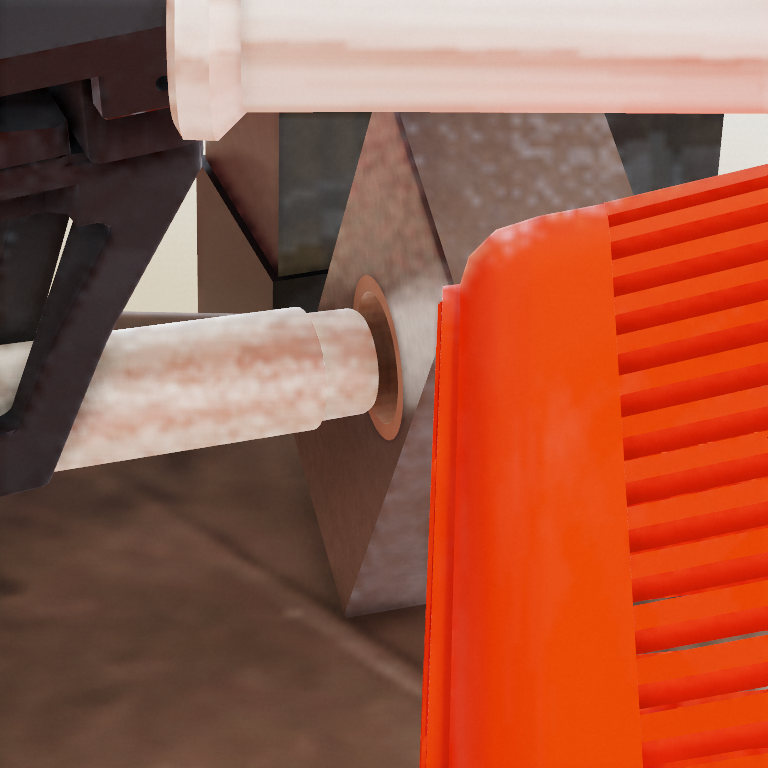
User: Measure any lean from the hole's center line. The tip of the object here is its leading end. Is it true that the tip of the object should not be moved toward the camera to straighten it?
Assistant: No
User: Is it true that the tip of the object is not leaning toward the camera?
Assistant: Yes
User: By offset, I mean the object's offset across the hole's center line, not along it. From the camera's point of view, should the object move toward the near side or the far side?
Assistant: Toward the near side.
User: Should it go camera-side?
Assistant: Yes.
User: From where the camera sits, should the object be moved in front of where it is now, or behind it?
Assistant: in front
